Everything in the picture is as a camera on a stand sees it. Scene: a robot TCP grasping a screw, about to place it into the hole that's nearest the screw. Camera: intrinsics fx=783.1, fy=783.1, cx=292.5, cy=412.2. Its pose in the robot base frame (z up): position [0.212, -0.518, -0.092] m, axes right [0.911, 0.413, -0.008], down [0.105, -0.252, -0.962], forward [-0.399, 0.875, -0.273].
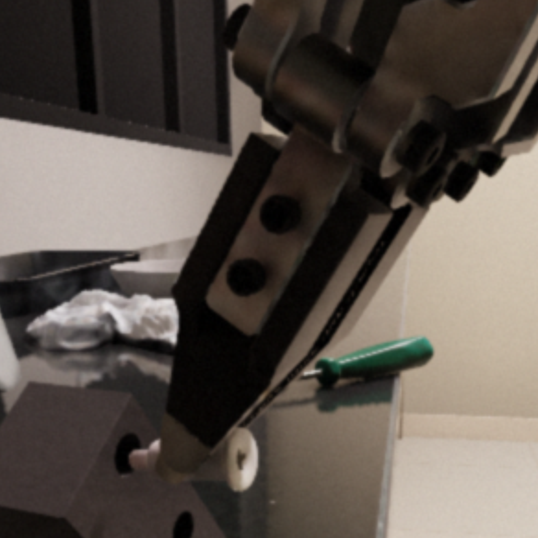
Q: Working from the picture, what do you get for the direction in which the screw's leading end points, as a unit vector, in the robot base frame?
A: [-0.99, -0.01, -0.14]
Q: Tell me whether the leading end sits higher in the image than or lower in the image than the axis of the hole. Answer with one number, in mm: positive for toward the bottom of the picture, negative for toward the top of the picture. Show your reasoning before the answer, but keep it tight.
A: Leading end at [133, 459], hole at [128, 454]
Gap along the axis ≈ 2.7 mm
Pushed straight in, it lands at [121, 457]
Its miss has a component of 4.0 px toward the bottom of the picture
Scale that way ≈ 5.32 px/mm
Offset = 4.0 / 5.32 = 0.8 mm
=> 0.8
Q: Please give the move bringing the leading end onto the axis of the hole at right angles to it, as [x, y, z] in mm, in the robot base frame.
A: [0.0, 2.1, -0.1]
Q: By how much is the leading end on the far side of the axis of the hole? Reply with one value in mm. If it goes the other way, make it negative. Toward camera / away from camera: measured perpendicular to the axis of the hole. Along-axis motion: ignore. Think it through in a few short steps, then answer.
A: Leading end at [133, 459], hole at [128, 454]
Gap along the axis ≈ 2.7 mm
Pushed straight in, it lands at [121, 457]
Its miss has a component of 6.1 px nearer to the camera
Scale that way ≈ 3.11 px/mm
Offset = 6.1 / 3.11 = 2.0 mm
=> -2.0
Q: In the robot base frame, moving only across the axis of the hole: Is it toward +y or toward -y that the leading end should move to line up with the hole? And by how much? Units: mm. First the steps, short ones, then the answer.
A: Move toward the bottom of the picture ≈ -0.8 mm, along [0.00, -0.39, -0.92]
Move further from the camera ≈ 2.0 mm, along [0.00, 0.92, -0.39]
y: -0.8 × -0.39 + 2.0 × 0.92 = 2.2 mm
=> +y, 2.2 mm
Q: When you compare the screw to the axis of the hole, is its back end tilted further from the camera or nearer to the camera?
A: Nearer
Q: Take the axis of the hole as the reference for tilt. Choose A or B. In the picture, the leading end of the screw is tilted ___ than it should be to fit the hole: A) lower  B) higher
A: A
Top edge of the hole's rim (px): [132, 432]
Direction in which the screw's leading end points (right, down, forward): [-0.90, 0.03, 0.43]
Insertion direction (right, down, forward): [-0.91, -0.11, 0.40]
